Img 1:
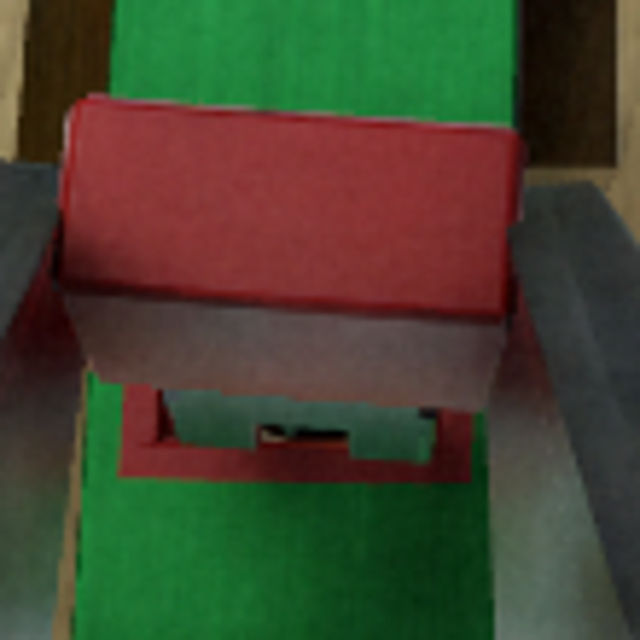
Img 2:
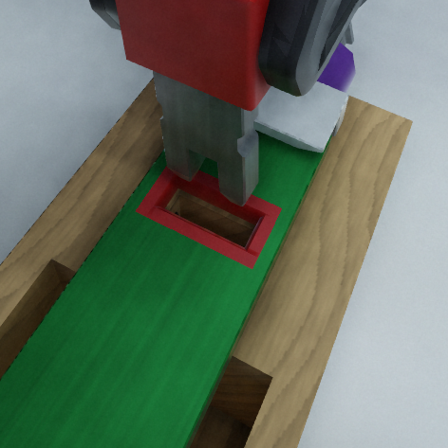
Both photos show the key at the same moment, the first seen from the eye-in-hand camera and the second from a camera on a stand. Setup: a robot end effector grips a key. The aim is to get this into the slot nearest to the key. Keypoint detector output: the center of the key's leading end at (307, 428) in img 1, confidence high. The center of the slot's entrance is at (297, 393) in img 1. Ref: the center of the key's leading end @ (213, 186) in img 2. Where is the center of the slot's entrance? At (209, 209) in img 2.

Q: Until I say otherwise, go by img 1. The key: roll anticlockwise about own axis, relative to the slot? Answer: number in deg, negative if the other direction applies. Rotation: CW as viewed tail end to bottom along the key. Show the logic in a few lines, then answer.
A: Across its bottom, its midline runs from (195, 419) to (419, 436)
Matched to the slot, that would run from (195, 424) to (420, 431)
So it's rolled about 3° clockwise
=> -3
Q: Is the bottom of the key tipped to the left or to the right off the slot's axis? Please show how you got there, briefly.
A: Bottom at (307, 428)
50 mm back along its center line: (290, 218)
If it were straight, that would be at (210, 189)
The difference has a component of 79.8 px to the right
At about 20.87 px/mm, that's 79.8 / 20.87 = 3.8 mm
Its tail end leans asin(3.8 / 50) = 4° that way, so its bottom points to the left
=> left
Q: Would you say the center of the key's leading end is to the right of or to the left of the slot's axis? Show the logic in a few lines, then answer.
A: Bottom at (307, 428), slot at (297, 393)
Gap along the axis ≈ 2.6 mm
Pushed straight in, it lands at (311, 437)
Its miss has a component of 13.6 px to the right
Scale that way ≈ 15.34 px/mm
Offset = 13.6 / 15.34 = 0.9 mm
=> right
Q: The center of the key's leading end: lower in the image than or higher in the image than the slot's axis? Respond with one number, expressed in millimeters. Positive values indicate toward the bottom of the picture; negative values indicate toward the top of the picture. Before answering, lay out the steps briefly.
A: Bottom at (307, 428), slot at (297, 393)
Gap along the axis ≈ 2.6 mm
Pushed straight in, it lands at (311, 437)
Its miss has a component of 44.3 px toward the bottom of the picture
Scale that way ≈ 14.79 px/mm
Offset = 44.3 / 14.79 = 3.0 mm
=> 3.0
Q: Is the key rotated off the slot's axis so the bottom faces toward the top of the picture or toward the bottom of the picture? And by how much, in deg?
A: 2° up
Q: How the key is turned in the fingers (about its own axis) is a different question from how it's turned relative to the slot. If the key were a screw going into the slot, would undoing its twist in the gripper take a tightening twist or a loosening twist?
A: It would take a loosening twist of 2 degrees.
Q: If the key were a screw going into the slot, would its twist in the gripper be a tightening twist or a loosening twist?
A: It would be a tightening twist of 2 degrees.
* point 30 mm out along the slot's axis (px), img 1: (245, 264)
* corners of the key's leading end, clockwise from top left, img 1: (198, 394), (421, 411), (417, 462), (193, 444)
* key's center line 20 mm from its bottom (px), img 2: (207, 114)
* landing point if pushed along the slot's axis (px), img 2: (213, 193)
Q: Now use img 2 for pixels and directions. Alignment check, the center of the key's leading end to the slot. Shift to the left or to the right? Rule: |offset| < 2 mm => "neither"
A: neither
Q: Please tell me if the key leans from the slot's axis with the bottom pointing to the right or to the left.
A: right
